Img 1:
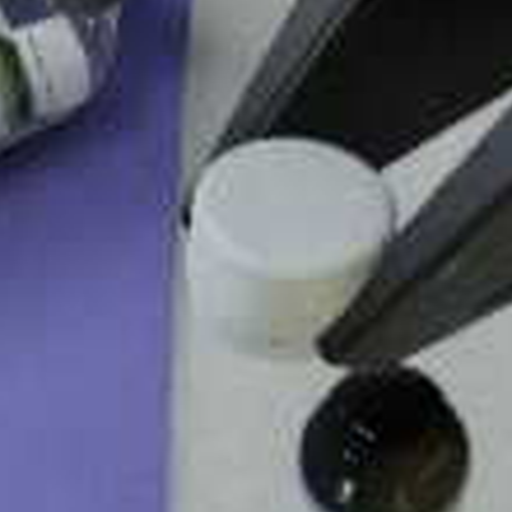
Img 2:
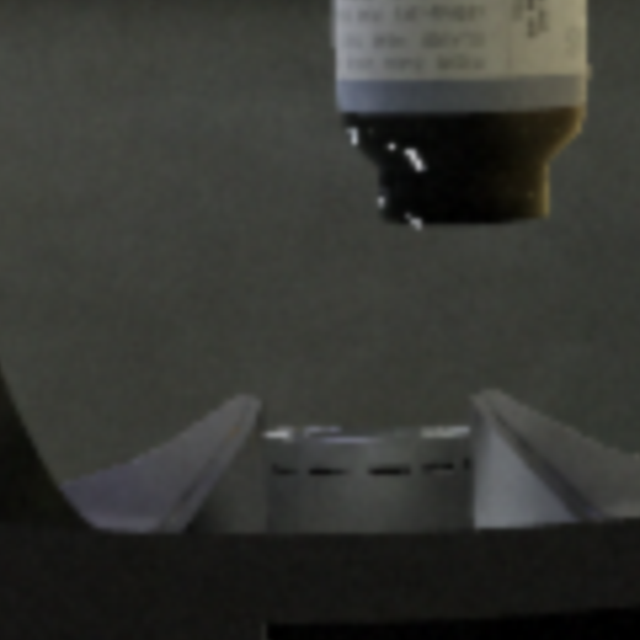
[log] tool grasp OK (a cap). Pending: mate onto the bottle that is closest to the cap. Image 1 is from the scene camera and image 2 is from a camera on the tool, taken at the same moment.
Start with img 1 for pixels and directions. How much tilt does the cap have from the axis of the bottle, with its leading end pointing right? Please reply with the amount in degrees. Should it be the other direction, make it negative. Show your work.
Leading end at [283, 290]
10 mm back along its center line: [293, 224]
If it were straight, that would be at [279, 231]
The difference has a component of 13.9 px right
At about 9.62 px/mm, that's 13.9 / 9.62 = 1.4 mm
Its rear end leans asin(1.4 / 10) = 8° that way, so its leading end points left
Final answer: -8
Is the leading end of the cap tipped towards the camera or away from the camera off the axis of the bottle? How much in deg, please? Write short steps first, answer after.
If it were straight, the cap would be seen about 38° from end-on
It's seen about 44° from end-on
Its rear end leans 44 - 38 = 6° away from the camera, so its leading end points towards the camera
Final answer: 6° towards
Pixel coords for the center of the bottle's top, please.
[386, 414]
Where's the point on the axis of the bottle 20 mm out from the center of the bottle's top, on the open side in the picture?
[391, 321]
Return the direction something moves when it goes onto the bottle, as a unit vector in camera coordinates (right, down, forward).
[-0.10, 0.56, 0.82]
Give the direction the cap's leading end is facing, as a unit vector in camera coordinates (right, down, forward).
[-0.23, 0.65, 0.72]
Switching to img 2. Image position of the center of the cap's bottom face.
[368, 432]
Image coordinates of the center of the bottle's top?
[463, 216]
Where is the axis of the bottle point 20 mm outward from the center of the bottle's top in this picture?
[465, 413]
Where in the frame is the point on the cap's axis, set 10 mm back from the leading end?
[369, 525]
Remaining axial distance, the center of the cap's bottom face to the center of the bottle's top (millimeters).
23.8 mm
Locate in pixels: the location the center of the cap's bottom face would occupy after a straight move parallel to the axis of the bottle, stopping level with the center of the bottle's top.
[367, 210]
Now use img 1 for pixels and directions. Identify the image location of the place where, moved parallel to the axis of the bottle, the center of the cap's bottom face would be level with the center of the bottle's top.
[292, 405]
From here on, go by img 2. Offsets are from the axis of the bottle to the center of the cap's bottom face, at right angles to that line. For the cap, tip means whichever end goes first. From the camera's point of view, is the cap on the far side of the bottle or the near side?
The far side
